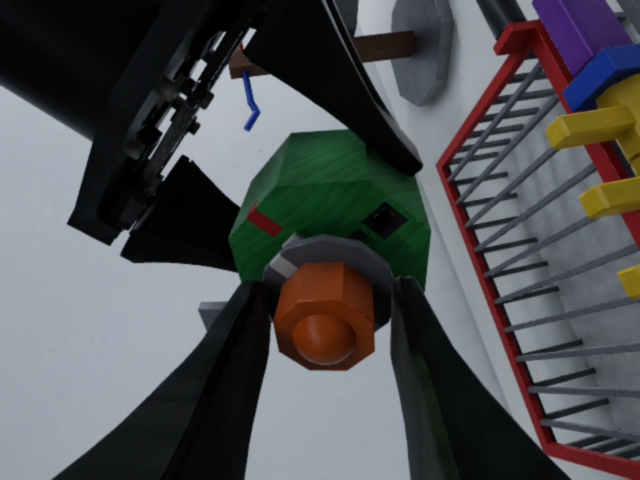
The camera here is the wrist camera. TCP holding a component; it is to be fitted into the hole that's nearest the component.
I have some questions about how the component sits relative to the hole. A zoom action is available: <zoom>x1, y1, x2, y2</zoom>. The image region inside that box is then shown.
<zoom>200, 190, 490, 480</zoom>
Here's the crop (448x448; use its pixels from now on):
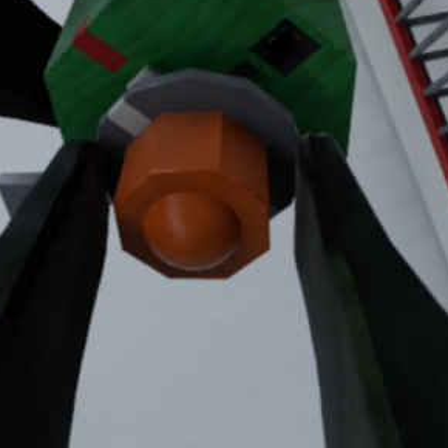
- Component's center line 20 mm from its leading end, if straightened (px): (199, 188)

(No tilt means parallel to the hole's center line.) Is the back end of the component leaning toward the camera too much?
Yes

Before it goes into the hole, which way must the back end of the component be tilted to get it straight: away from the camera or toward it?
The back end must be tilted 5° away from the camera.
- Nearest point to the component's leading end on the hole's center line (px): (200, 129)

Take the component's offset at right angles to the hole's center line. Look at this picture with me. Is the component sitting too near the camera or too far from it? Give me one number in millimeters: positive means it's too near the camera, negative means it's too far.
+3.3 mm

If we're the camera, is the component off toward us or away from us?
toward us
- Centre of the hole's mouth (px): (201, 118)
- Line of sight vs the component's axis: 36°
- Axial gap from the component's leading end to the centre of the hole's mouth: 3.5 mm
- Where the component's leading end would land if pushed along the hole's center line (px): (202, 107)

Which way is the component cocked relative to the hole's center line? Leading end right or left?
Right
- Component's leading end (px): (202, 117)
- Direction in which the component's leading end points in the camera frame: [0.08, -0.53, 0.84]
